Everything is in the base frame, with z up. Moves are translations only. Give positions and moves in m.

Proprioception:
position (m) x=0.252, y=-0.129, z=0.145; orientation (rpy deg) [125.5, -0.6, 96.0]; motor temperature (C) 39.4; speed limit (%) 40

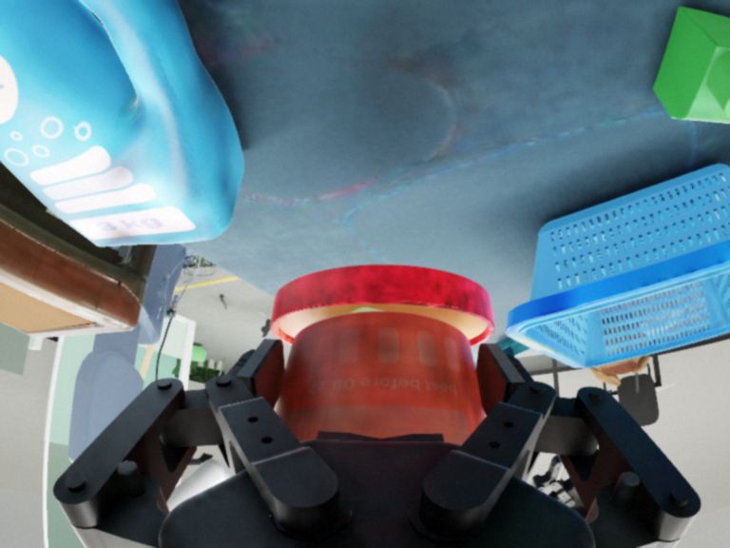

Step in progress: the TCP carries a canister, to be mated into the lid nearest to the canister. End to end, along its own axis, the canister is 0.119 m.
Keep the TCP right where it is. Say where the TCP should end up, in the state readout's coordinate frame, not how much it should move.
x=0.252, y=-0.129, z=0.145
